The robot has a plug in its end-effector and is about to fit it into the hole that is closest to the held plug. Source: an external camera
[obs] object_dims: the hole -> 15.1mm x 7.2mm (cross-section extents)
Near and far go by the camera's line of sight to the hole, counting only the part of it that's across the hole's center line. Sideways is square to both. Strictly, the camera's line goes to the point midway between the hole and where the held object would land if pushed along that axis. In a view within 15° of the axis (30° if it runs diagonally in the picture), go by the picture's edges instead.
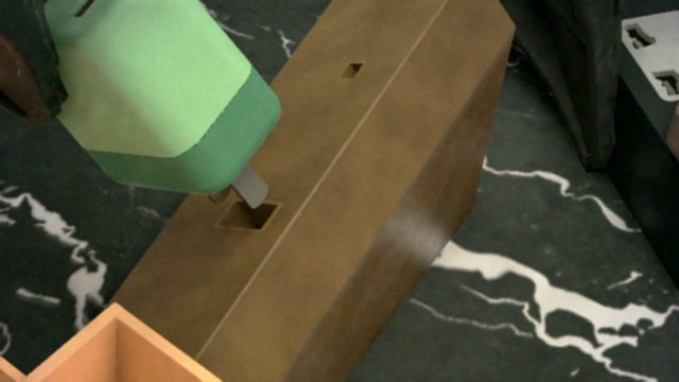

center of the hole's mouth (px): (248, 215)
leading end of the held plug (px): (243, 198)
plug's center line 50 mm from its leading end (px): (103, 34)
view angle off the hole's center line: 60°
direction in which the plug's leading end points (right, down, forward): [0.53, 0.66, 0.53]
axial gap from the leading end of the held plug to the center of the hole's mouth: 6.3 mm
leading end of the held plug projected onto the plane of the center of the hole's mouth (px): (259, 217)
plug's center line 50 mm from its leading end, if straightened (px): (100, 35)
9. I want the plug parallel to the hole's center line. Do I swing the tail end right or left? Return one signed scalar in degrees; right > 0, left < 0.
-1
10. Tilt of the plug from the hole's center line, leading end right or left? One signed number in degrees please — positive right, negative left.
-1
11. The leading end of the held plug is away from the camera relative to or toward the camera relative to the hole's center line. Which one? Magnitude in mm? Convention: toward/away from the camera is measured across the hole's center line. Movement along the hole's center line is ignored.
toward, 4.1 mm
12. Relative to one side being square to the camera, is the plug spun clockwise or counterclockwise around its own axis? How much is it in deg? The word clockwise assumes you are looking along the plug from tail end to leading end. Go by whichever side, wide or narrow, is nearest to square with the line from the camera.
counterclockwise, 24°
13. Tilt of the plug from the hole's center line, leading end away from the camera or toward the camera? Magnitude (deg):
away, 1°
